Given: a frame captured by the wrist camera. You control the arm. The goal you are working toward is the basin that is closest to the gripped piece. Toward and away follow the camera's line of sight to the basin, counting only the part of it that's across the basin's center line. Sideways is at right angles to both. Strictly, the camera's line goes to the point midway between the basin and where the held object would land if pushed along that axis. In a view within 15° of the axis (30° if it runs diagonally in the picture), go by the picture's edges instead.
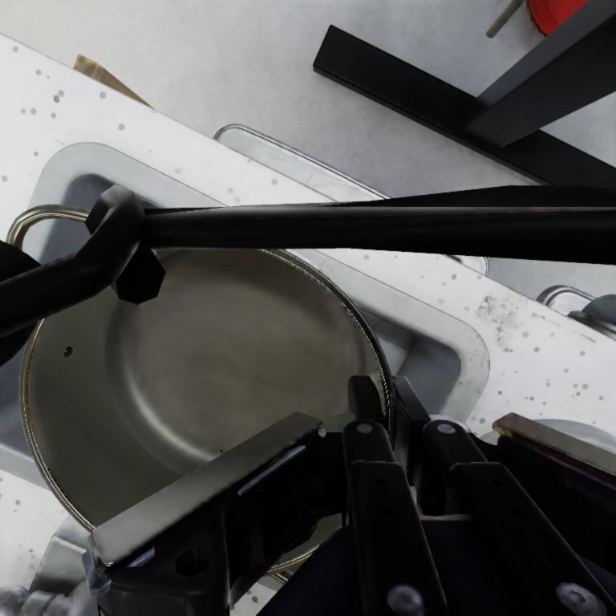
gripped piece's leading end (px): [241, 360]
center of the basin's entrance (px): [215, 395]
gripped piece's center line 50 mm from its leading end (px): [211, 408]
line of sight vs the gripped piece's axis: 24°
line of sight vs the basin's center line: 24°
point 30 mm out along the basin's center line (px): [201, 417]
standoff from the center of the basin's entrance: 25.3 mm
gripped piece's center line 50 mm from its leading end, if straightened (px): [219, 398]
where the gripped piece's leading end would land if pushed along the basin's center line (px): [249, 347]
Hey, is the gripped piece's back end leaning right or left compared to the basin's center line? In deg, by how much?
0°
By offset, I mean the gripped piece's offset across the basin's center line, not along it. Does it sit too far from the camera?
No.
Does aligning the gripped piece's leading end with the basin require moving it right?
no
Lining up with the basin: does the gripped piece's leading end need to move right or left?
left
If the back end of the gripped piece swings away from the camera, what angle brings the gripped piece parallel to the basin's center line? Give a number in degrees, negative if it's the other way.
-6
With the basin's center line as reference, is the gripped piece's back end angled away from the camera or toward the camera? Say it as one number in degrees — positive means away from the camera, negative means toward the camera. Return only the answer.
6
